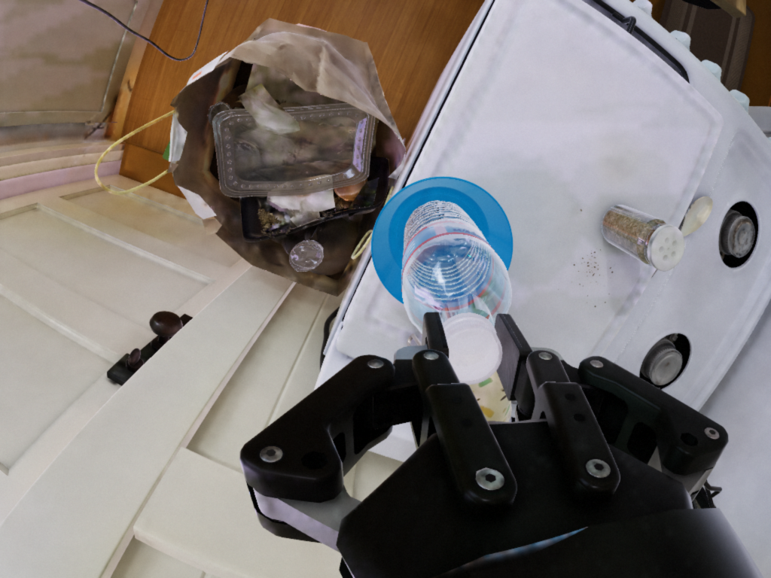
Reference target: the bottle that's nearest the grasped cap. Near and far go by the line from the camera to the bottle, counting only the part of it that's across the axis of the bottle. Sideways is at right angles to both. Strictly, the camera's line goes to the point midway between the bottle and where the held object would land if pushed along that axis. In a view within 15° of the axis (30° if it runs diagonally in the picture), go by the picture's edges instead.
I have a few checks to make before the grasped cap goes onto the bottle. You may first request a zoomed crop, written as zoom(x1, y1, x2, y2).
zoom(420, 260, 530, 370)
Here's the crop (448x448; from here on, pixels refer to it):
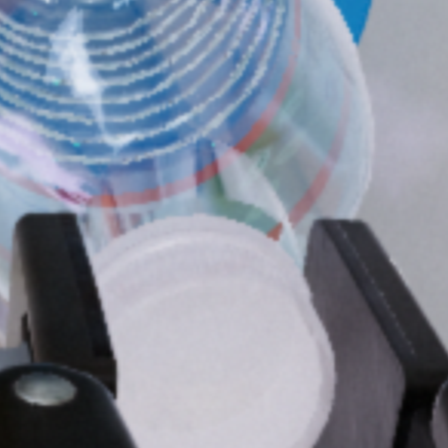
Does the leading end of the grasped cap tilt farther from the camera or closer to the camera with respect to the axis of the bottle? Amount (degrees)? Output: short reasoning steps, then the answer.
If it were straight, the grasped cap would be seen about 31° from end-on
It's seen about 27° from end-on
Its back end leans 31 - 27 = 4° closer to the camera, so its leading end points farther from the camera
=> farther, 4 degrees
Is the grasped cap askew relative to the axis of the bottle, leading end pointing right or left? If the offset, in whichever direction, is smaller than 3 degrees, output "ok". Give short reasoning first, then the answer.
Leading end at (186, 335)
10 mm back along its center line: (201, 376)
If it were straight, that would be at (200, 382)
The difference has a component of 2.7 px right
At about 9.71 px/mm, that's 2.7 / 9.71 = 0.3 mm
Its back end leans asin(0.3 / 10) = 2° that way, so its leading end points left
=> ok
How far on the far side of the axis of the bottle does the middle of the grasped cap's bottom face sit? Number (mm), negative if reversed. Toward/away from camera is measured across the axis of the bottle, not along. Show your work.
Leading end at (186, 335), bottle at (203, 295)
Gap along the axis ≈ 6.9 mm
Pushed straight on, it lands at (177, 305)
Its miss has a component of 2.3 px farther from the camera
Scale that way ≈ 7.7 px/mm
Offset = 2.3 / 7.7 = 0.3 mm
=> 0.3
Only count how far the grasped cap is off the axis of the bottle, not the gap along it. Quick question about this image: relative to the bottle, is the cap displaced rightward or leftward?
It's displaced leftward.
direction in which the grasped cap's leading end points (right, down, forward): [0.04, -0.30, 0.95]
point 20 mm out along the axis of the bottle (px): (233, 386)
